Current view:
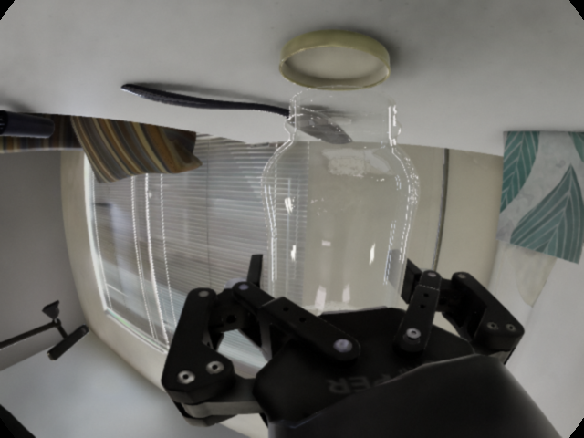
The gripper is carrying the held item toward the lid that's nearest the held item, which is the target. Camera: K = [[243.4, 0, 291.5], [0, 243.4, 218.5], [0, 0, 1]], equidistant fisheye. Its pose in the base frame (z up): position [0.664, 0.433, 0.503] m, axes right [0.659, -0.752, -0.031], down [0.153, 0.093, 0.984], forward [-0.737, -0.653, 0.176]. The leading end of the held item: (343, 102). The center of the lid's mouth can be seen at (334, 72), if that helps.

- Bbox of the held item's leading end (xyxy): [290, 84, 395, 114]
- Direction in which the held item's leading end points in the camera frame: [0.02, -0.98, -0.19]
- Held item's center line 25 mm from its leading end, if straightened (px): (342, 145)
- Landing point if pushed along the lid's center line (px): (342, 69)
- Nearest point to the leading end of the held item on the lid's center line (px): (334, 104)
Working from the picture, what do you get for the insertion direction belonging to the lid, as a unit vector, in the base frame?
[0.00, 0.00, -1.00]
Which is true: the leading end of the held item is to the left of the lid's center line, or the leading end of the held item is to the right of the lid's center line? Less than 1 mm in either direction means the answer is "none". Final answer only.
Right
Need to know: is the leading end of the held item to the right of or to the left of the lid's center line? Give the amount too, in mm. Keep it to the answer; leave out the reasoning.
5 mm right
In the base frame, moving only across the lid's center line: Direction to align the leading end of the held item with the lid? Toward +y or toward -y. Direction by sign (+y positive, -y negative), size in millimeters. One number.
-1
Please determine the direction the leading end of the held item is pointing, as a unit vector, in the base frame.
[0.00, 0.02, -1.00]
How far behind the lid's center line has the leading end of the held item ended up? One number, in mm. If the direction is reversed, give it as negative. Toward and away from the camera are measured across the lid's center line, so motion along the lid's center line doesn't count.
-5
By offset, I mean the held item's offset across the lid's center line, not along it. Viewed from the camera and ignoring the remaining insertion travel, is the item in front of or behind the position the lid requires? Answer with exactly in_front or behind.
in_front
